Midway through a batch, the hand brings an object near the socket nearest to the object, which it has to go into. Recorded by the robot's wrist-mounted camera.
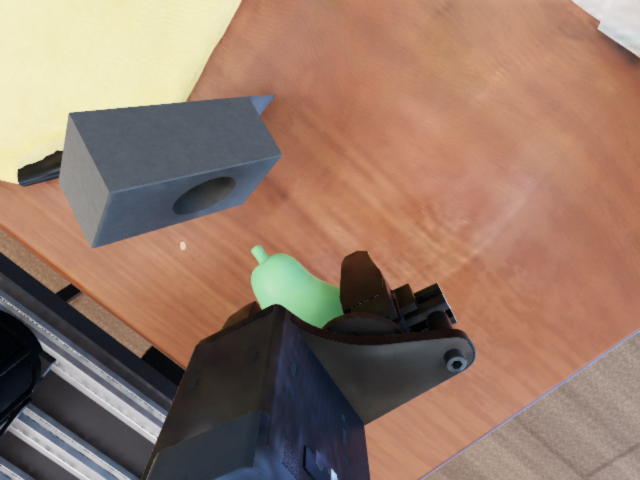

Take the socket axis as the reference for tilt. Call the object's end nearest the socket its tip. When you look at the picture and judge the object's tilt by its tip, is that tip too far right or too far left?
The tip is too far left.
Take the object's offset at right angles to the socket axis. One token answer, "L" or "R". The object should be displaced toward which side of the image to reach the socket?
L
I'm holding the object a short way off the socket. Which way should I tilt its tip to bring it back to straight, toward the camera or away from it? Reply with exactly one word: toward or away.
away
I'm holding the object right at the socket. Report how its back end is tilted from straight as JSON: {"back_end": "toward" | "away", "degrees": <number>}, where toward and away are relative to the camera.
{"back_end": "away", "degrees": 5}
